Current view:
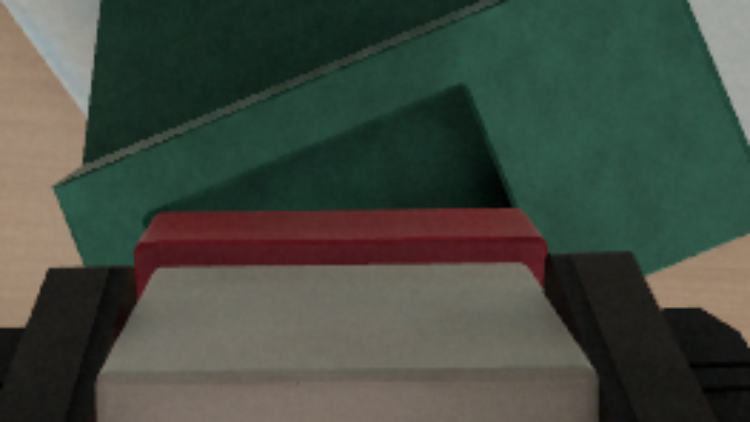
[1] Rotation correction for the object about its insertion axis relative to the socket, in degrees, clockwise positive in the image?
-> -22

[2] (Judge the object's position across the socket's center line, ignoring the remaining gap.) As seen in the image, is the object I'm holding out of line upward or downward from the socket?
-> downward

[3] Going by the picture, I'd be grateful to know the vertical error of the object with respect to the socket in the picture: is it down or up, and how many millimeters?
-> Down, 2.3 mm

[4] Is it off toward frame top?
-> No
